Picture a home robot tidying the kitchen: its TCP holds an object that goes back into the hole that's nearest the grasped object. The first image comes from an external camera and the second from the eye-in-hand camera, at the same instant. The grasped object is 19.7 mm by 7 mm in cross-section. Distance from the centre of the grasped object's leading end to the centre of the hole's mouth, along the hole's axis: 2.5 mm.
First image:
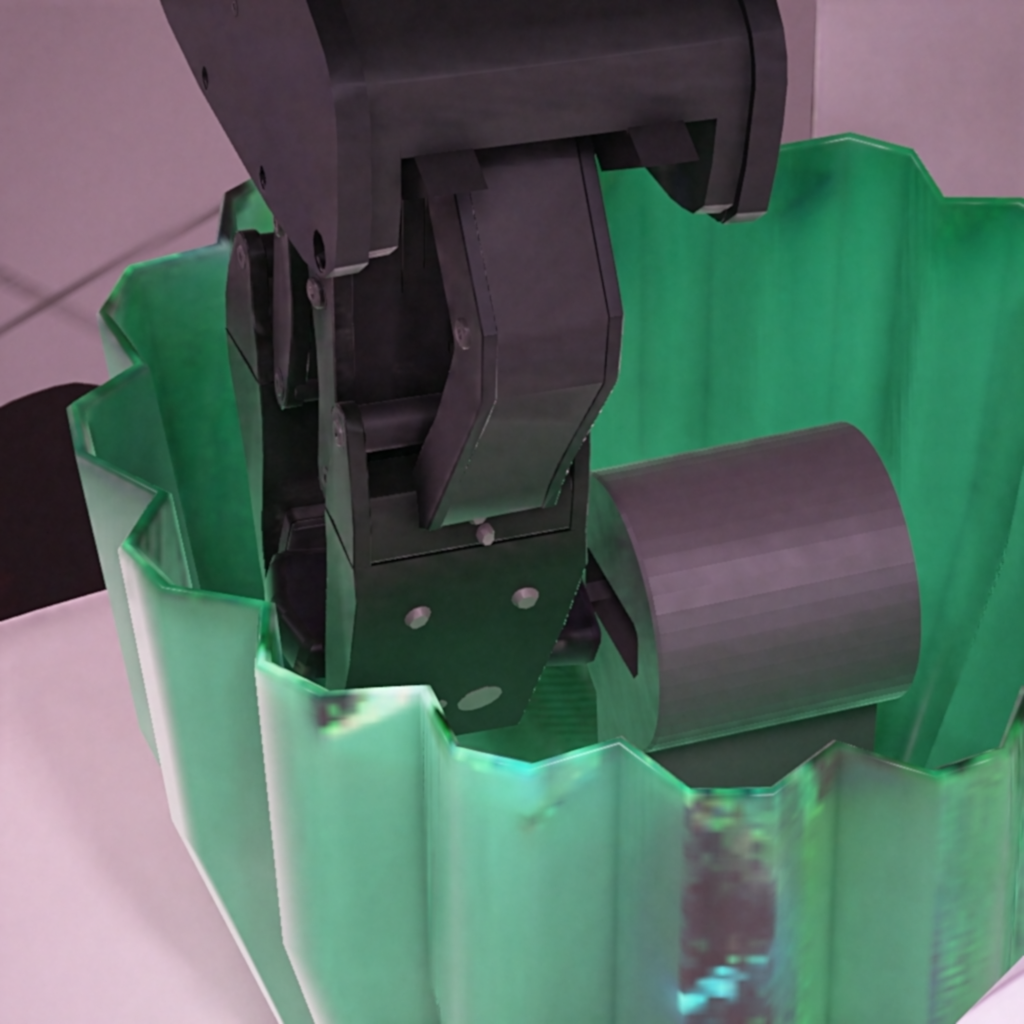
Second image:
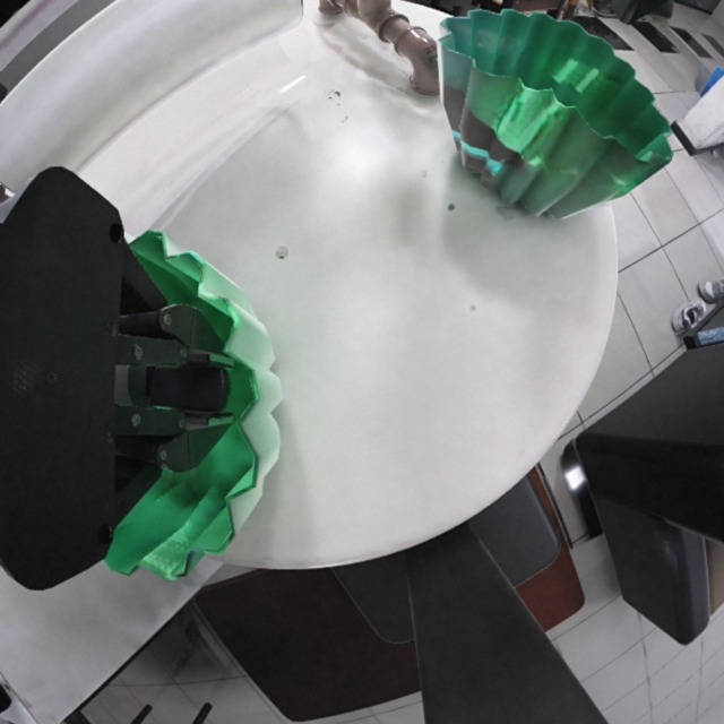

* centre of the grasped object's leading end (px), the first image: (583, 600)
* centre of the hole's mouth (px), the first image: (611, 612)
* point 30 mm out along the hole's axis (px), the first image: (401, 656)
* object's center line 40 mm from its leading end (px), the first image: (307, 613)
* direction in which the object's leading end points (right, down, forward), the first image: [0.93, -0.04, 0.36]
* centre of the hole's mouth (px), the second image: (151, 377)
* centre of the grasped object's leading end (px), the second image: (155, 387)
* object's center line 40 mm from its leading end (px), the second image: (218, 390)
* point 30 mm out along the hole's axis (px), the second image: (203, 380)
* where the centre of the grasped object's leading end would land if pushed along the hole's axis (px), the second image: (151, 386)
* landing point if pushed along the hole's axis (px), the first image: (600, 596)

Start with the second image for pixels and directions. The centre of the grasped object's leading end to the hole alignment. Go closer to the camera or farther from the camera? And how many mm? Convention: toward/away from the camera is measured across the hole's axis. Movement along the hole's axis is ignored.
closer, 0.5 mm

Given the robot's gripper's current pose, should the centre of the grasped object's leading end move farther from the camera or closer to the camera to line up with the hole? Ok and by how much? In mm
closer, 0.5 mm

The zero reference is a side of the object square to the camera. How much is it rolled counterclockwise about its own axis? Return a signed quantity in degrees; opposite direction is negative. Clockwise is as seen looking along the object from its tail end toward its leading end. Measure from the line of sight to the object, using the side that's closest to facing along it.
-12

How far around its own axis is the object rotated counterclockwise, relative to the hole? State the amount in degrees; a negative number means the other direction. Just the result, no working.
-13

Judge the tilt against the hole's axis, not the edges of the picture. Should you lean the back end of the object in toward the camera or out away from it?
away

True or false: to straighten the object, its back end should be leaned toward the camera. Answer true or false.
false
